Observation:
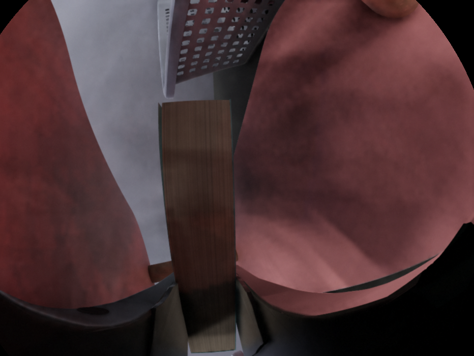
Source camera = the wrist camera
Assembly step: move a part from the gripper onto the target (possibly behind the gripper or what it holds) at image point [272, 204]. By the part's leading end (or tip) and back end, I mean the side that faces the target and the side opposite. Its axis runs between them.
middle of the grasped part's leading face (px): [216, 208]
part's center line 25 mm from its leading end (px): [189, 209]
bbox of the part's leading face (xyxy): [209, 98, 235, 350]
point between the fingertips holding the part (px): [206, 261]
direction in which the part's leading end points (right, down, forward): [0.99, -0.05, 0.10]
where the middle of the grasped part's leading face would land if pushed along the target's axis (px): [263, 196]
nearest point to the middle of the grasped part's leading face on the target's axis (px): [223, 217]
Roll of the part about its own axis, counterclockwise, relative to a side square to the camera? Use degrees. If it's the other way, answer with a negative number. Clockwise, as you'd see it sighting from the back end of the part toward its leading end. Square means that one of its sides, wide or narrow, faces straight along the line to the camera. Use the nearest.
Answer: -13
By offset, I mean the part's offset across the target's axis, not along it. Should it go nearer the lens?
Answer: Yes
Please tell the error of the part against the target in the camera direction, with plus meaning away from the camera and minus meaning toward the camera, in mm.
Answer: +14 mm
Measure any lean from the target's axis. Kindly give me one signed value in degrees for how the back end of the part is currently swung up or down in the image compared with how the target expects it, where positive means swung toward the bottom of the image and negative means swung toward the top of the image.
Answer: -10°
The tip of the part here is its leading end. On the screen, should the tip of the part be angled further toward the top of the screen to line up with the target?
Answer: Yes
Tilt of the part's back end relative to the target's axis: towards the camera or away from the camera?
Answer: away
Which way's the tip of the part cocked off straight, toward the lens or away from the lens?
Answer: Toward
